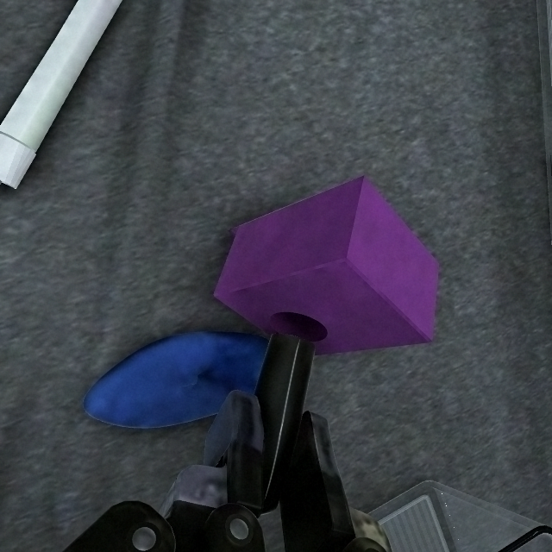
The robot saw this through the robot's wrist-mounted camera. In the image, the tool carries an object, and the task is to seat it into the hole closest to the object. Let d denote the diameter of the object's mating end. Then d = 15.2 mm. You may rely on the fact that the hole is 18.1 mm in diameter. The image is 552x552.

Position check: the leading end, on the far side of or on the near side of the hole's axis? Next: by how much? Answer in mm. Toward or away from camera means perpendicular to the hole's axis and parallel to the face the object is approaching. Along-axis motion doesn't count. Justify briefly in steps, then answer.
Leading end at (293,340), hole at (297,327)
Gap along the axis ≈ 1.5 mm
Pushed straight in, it lands at (294,336)
Its miss has a component of 9.0 px to the far side
Scale that way ≈ 1.39 px/mm
Offset = 9.0 / 1.39 = 6.5 mm
=> 6.5 mm to the far side
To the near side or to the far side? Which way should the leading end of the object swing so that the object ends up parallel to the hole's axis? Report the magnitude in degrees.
13° to the far side
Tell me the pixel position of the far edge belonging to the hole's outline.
(294,339)
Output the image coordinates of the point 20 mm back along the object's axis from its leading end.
(277,404)
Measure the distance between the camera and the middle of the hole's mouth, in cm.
14.2 cm
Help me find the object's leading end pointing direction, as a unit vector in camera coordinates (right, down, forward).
[0.25, -0.91, 0.31]
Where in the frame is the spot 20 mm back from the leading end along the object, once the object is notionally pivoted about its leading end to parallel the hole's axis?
(277,402)
